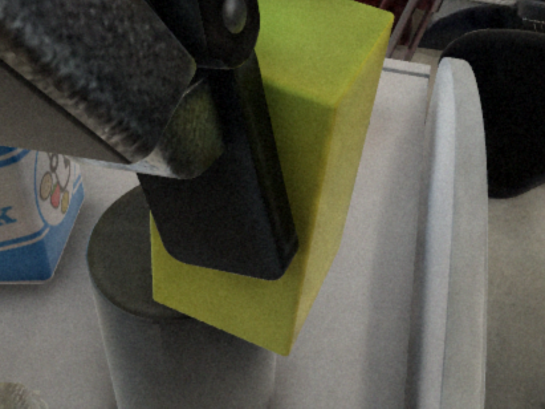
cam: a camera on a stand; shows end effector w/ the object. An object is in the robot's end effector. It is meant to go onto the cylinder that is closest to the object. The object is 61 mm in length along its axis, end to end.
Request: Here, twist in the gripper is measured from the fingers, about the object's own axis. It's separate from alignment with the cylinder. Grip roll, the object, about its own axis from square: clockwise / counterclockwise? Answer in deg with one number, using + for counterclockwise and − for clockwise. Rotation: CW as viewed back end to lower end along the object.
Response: 1
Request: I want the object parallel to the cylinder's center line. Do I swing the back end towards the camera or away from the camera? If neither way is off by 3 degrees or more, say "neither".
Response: neither
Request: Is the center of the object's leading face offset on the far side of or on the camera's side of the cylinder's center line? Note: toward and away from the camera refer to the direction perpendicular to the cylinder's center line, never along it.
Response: camera's side
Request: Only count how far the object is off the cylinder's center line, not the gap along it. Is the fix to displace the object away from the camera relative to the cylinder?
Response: Yes
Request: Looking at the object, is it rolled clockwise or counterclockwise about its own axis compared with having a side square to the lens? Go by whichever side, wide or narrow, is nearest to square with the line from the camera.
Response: clockwise
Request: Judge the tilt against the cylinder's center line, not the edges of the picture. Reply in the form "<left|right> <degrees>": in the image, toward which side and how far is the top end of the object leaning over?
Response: right 4
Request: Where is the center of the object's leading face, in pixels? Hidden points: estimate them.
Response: (252, 272)
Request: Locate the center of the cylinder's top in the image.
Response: (185, 236)
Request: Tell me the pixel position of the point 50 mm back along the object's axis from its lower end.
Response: (274, 80)
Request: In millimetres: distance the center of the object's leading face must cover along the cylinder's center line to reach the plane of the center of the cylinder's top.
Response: 2.8 mm
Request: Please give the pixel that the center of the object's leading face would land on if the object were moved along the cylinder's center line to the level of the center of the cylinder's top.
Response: (252, 280)
